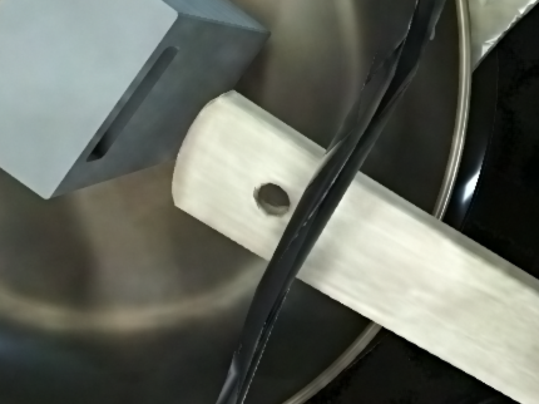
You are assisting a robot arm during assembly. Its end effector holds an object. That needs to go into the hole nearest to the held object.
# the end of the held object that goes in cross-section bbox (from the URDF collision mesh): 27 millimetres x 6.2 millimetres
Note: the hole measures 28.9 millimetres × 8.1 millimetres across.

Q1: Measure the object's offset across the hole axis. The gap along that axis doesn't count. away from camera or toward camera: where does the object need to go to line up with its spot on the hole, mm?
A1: away from camera, 4.1 mm

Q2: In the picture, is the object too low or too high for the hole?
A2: It's too high in the picture.

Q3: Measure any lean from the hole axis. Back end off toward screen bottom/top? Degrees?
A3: Toward screen top, 5.4°

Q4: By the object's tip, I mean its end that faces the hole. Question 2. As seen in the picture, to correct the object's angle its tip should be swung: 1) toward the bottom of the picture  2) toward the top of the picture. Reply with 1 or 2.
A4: 2

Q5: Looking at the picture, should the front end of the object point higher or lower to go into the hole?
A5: higher

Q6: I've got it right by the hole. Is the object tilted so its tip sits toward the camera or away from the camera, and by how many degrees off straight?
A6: Tip away from the camera, 4.5°

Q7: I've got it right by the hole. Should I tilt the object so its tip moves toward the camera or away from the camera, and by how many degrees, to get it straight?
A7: Tip toward the camera, 4.5°
